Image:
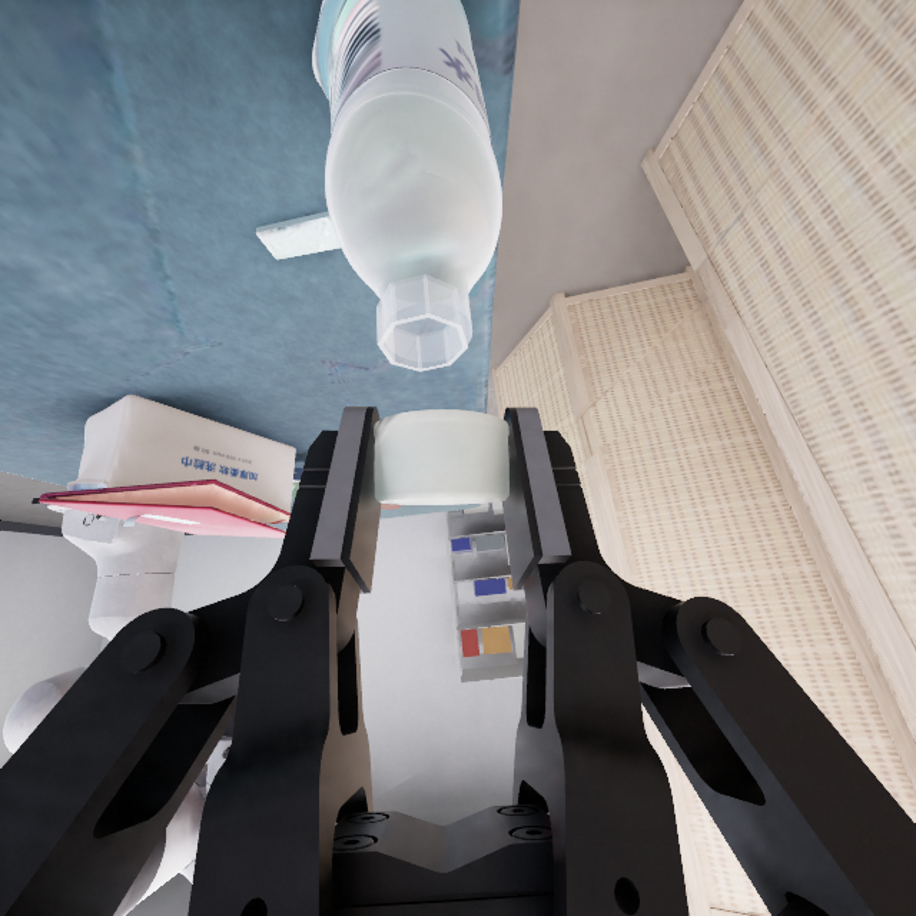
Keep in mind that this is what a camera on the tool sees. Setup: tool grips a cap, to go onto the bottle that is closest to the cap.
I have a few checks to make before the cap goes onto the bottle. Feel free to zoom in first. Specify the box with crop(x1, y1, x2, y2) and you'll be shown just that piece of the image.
crop(250, 140, 660, 550)
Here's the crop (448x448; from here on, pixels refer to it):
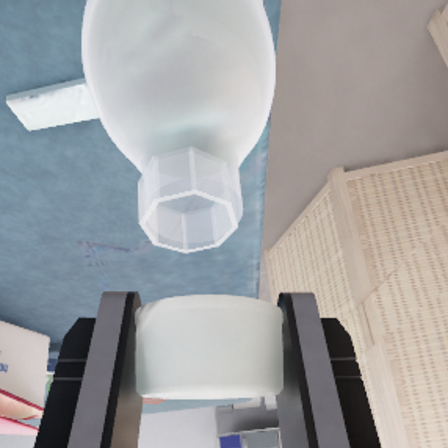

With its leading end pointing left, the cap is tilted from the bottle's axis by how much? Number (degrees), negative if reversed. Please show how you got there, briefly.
Leading end at (209, 317)
10 mm back along its center line: (209, 362)
If it were straight, that would be at (213, 360)
The difference has a component of 3.6 px left
At about 4.74 px/mm, that's 3.6 / 4.74 = 0.8 mm
Its rear end leans asin(0.8 / 10) = 5° that way, so its leading end points right
So: -5

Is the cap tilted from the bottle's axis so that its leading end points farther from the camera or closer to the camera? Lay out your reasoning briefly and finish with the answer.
If it were straight, the cap would be seen about 66° from end-on
It's seen about 75° from end-on
Its rear end leans 75 - 66 = 9° farther from the camera, so its leading end points closer to the camera
So: closer

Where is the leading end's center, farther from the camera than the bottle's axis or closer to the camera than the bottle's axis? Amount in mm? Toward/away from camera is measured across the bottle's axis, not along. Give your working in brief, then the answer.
Leading end at (209, 317), bottle at (190, 224)
Gap along the axis ≈ 31.2 mm
Pushed straight on, it lands at (198, 200)
Its miss has a component of 23.6 px closer to the camera
Scale that way ≈ 2.59 px/mm
Offset = 23.6 / 2.59 = 9.1 mm
So: 9.1 mm closer
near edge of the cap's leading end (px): (207, 294)
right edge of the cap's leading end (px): (281, 316)
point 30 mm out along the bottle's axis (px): (198, 329)
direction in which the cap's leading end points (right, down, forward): [-0.02, -0.98, 0.18]
